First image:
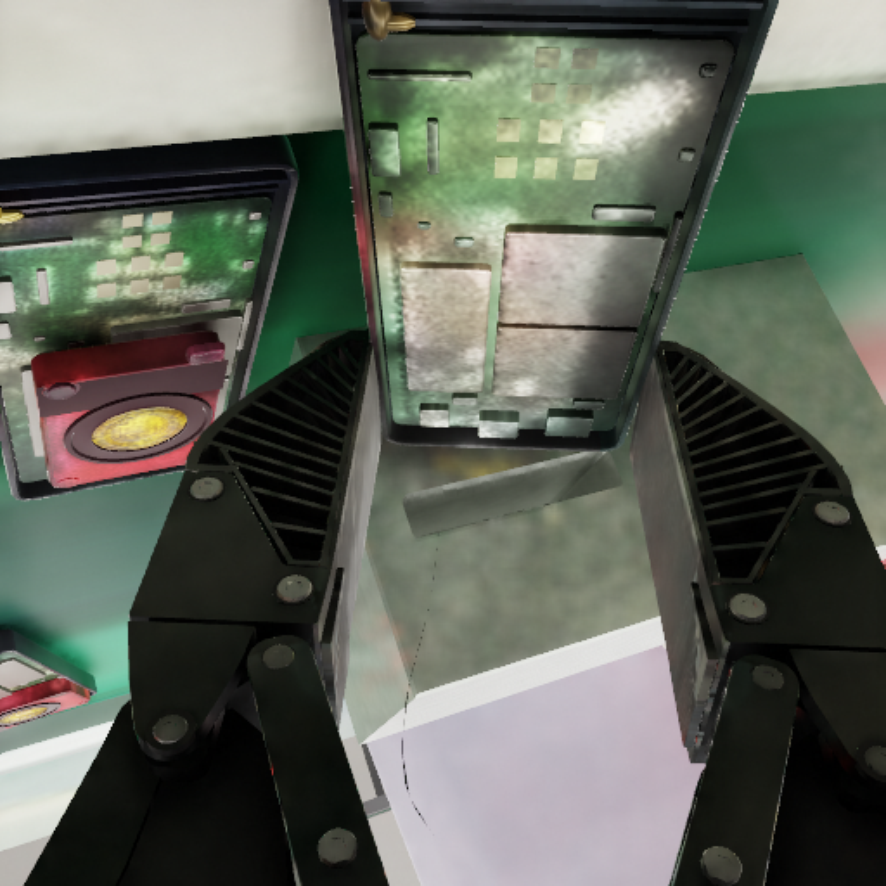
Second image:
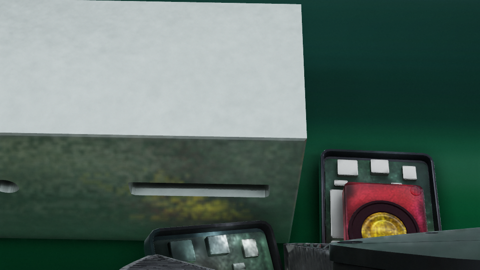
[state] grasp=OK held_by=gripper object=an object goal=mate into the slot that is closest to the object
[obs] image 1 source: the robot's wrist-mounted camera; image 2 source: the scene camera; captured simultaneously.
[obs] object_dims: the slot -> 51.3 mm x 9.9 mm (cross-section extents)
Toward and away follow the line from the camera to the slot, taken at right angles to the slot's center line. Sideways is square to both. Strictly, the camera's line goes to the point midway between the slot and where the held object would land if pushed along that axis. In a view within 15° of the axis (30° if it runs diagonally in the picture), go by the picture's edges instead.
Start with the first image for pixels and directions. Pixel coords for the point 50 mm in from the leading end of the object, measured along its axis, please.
[514, 290]
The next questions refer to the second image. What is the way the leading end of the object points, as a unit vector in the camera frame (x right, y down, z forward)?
[-0.23, -0.88, 0.43]
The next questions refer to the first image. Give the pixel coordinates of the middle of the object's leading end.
[501, 432]
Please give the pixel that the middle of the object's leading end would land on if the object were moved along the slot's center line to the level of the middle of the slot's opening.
[487, 452]
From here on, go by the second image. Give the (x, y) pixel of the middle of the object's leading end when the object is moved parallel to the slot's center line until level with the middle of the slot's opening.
[208, 202]
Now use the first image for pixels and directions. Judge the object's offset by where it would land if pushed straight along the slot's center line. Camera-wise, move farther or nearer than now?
Nearer
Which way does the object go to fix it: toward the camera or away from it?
Toward the camera, 3.1 mm.
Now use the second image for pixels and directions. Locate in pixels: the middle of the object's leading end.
[207, 227]
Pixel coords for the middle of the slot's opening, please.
[199, 189]
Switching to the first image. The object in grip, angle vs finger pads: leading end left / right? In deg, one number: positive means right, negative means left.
0
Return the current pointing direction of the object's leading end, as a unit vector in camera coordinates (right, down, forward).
[0.01, 0.46, 0.89]
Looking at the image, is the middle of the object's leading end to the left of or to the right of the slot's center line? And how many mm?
Left, 10.0 mm
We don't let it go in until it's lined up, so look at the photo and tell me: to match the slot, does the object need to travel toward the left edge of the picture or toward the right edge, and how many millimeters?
Toward the right edge, 10.0 mm
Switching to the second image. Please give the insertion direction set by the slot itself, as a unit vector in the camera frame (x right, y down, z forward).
[0.02, -0.84, 0.54]
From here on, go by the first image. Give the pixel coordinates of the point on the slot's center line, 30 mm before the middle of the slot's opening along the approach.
[566, 430]
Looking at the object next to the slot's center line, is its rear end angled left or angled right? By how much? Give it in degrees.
Left, 13°
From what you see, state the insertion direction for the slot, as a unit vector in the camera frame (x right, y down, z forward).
[-0.26, 0.42, 0.87]
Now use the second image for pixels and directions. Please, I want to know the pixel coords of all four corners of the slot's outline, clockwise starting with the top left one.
[127, 182], [270, 184], [269, 197], [130, 195]
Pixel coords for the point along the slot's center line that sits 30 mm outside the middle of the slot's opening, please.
[195, 267]
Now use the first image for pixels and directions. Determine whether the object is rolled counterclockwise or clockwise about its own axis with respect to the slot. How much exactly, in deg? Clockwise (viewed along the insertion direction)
Clockwise, 22°
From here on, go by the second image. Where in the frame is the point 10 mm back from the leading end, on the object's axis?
[213, 253]
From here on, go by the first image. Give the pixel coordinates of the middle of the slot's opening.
[515, 490]
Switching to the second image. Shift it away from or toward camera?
Toward
